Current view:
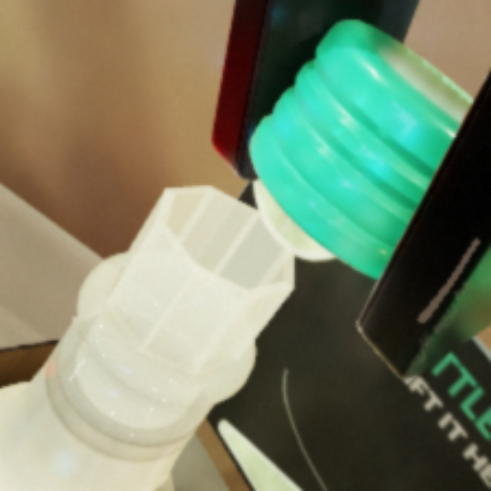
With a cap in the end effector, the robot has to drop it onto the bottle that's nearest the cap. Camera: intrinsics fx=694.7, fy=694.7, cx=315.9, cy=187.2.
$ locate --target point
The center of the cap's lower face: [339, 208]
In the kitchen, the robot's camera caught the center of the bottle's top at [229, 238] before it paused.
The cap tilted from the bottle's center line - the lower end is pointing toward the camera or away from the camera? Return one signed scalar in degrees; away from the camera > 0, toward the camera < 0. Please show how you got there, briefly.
If it were straight, the cap would be seen about 65° from end-on
It's seen about 70° from end-on
Its top leans 70 - 65 = 5° away from the camera, so its lower end points toward the camera
=> -5
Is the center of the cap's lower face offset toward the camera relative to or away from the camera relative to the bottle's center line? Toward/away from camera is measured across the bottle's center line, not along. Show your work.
Lower end at [339, 208], bottle at [229, 238]
Gap along the axis ≈ 13.6 mm
Pushed straight on, it lands at [278, 289]
Its miss has a component of 12.8 px toward the camera
Scale that way ≈ 4.42 px/mm
Offset = 12.8 / 4.42 = 2.9 mm
=> toward
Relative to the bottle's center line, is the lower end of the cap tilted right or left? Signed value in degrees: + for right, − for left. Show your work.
Lower end at [339, 208]
10 mm back along its center line: [394, 141]
If it were straight, that would be at [390, 140]
The difference has a component of 4.1 px right
At about 9.24 px/mm, that's 4.1 / 9.24 = 0.4 mm
Its top leans asin(0.4 / 10) = 2° that way, so its lower end points left
=> -2
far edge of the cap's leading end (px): [355, 177]
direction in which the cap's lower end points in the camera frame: [-0.58, 0.74, 0.34]
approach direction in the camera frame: [-0.53, 0.74, 0.42]
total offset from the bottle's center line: 9.1 mm
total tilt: 5 degrees
